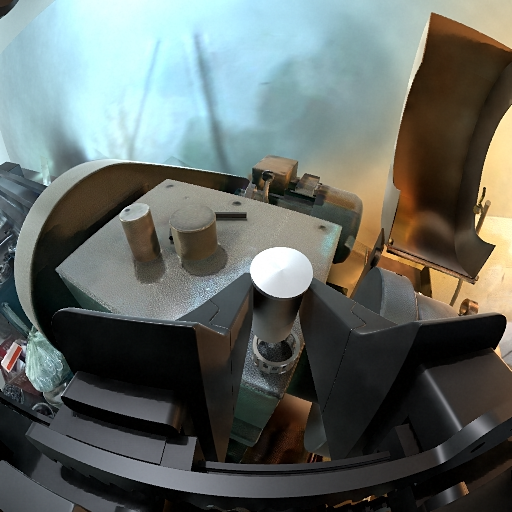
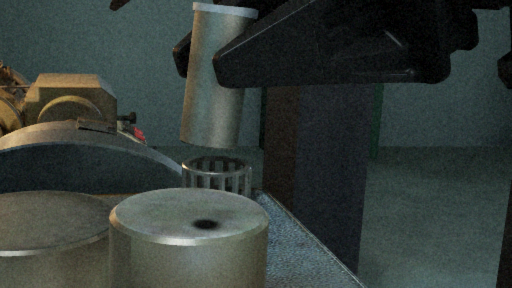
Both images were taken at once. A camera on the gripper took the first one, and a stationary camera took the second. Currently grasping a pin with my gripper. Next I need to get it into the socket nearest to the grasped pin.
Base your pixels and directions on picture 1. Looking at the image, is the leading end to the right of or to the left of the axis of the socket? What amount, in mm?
4.4 mm left
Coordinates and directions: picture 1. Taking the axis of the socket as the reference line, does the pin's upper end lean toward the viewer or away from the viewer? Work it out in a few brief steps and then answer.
If it were straight, the pin would be seen about 31° from end-on
It's seen about 25° from end-on
Its upper end leans 31 - 25 = 6° toward the viewer, so its leading end points away from the viewer
=> toward
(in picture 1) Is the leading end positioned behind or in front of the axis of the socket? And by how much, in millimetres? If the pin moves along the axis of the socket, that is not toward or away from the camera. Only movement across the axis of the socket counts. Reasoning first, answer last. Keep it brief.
Picture 1: leading end at [271, 324], socket at [276, 344]
Picture 2: leading end at [208, 143], socket at [217, 163]
Let g be the gap along the axis, d the offset away from picture 1's camera, and s the offset to the right in picture 1
s ≈ -4.4 mm
In picture 1 it looks 8.7 mm out along the axis: 0.45 g + 0.89 d + 0.03 s = 8.7
In picture 2 it looks 6.8 mm out along the axis: 0.97 g - 0.11 d + 0.23 s = 6.8
Solving: g = 8.7 mm, d = 5.5 mm
=> 5.5 mm behind
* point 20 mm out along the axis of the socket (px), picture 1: [281, 324]
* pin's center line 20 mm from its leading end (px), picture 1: [275, 305]
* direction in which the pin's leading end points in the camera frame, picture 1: [-0.03, 0.64, 0.77]
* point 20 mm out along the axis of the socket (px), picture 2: [219, 107]
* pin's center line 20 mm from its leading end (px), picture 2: [216, 84]
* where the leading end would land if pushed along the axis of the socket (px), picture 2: [207, 168]
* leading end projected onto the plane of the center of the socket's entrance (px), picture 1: [270, 333]
